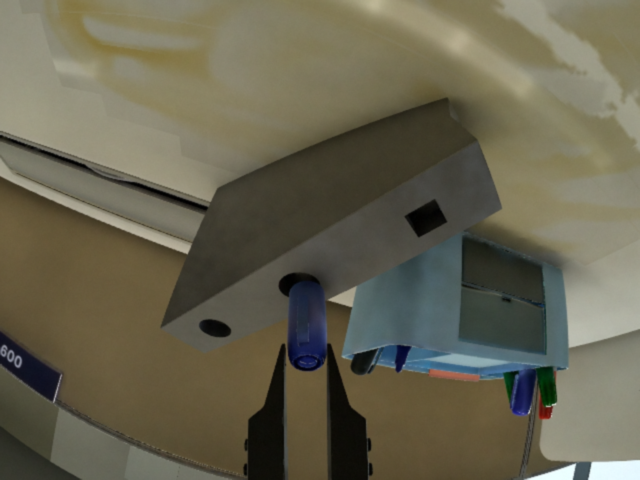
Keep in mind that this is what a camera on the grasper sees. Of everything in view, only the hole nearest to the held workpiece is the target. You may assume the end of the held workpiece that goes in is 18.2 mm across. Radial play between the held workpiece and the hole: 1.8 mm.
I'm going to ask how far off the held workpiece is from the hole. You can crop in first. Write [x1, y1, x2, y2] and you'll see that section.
[220, 250, 400, 430]
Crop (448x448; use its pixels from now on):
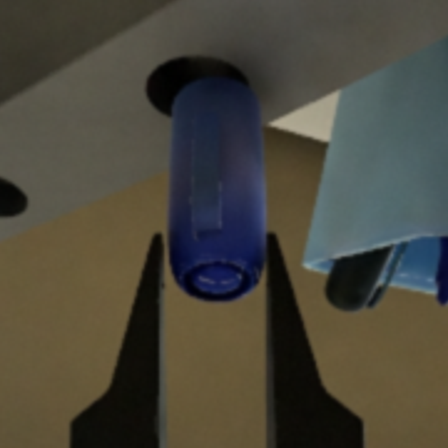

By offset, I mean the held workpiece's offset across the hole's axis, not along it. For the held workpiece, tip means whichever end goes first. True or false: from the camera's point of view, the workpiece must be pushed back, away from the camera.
False

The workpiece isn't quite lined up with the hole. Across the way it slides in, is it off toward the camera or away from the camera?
away

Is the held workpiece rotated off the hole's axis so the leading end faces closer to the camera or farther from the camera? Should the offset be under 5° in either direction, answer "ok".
farther

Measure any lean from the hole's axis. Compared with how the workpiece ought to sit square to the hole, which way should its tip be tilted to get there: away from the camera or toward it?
Toward it

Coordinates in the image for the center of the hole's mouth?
[197, 91]

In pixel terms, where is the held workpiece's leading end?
[216, 108]

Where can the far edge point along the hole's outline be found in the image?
[197, 123]

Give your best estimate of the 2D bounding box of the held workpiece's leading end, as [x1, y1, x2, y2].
[172, 74, 260, 140]

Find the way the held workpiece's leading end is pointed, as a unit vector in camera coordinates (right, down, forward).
[-0.03, -0.52, 0.86]

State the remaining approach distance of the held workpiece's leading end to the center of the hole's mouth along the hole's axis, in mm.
2.8 mm

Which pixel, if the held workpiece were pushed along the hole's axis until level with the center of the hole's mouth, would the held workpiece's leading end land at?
[216, 98]
